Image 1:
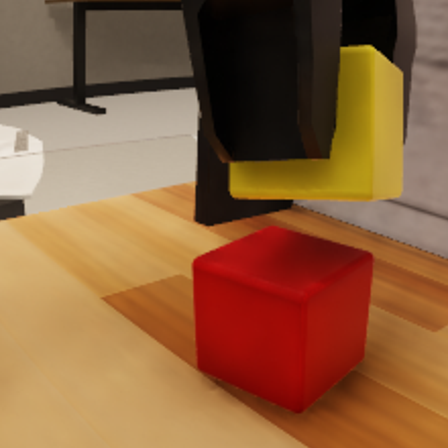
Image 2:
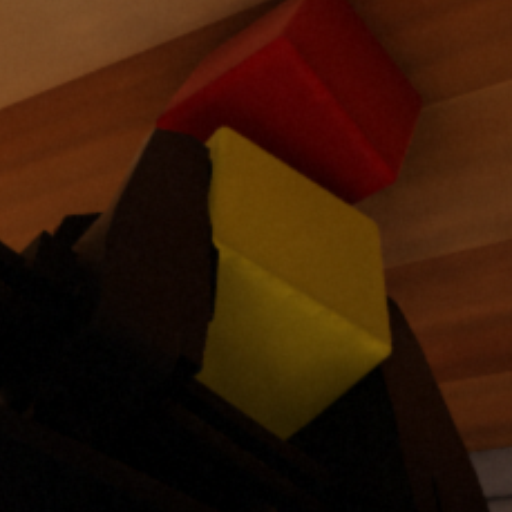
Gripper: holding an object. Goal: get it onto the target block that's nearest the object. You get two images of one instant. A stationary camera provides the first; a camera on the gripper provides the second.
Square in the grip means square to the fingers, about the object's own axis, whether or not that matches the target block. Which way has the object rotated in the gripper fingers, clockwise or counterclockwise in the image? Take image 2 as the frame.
Counterclockwise

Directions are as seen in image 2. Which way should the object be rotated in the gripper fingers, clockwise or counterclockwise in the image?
Clockwise

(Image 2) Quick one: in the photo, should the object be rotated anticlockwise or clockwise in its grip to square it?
It should be rotated clockwise in its grip.

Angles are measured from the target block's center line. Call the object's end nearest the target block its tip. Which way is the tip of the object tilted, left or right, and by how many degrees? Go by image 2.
Left, 14 degrees

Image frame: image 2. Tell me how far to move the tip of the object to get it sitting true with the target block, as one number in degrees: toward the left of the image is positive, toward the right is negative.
-14°

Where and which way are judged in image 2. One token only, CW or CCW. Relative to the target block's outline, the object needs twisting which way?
CW

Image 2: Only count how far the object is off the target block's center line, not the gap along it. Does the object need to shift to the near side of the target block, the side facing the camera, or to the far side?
near

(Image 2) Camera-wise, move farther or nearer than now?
Nearer
